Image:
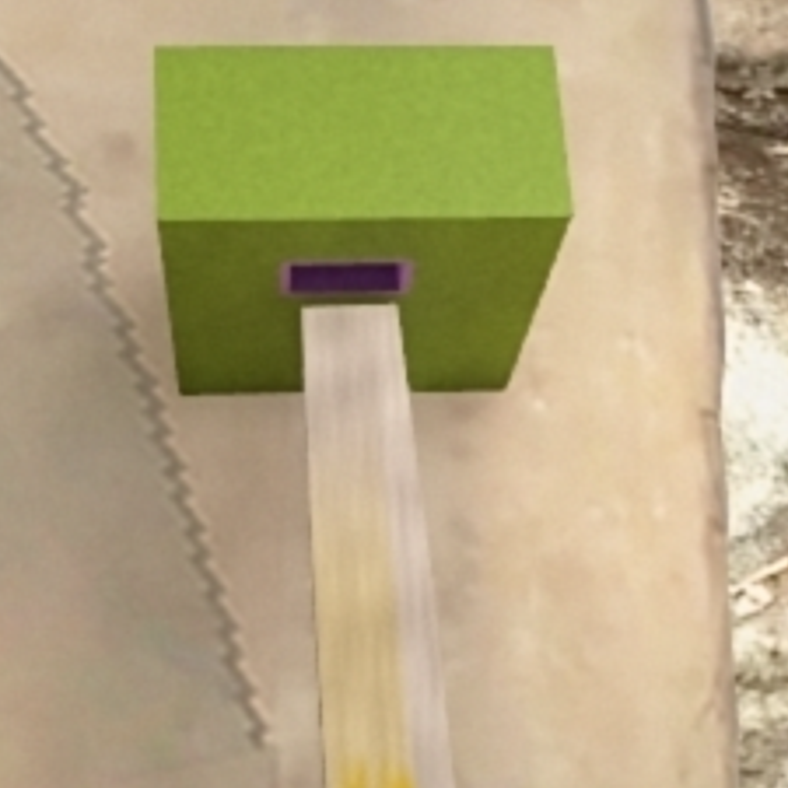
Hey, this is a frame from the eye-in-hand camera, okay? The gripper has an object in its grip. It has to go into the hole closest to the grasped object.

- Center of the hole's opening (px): [346, 278]
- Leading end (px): [348, 313]
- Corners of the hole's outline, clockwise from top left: [290, 264], [405, 263], [399, 291], [289, 292]
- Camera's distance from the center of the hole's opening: 25.6 cm
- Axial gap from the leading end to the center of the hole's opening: 1.13 cm
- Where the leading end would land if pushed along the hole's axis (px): [346, 269]
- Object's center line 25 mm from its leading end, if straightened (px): [354, 414]
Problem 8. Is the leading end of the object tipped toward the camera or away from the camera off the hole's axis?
Away
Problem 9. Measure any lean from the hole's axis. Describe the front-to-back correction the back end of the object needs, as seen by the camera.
Leaning away from the camera
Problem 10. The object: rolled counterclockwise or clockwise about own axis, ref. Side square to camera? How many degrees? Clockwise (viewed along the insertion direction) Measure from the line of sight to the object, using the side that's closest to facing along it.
7 degrees clockwise
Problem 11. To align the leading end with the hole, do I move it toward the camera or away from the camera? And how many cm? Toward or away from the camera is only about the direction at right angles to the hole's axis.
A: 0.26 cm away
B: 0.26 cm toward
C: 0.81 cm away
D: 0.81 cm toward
A
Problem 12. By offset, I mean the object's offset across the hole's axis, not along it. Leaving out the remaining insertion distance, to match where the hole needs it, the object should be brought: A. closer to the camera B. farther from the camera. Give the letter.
B
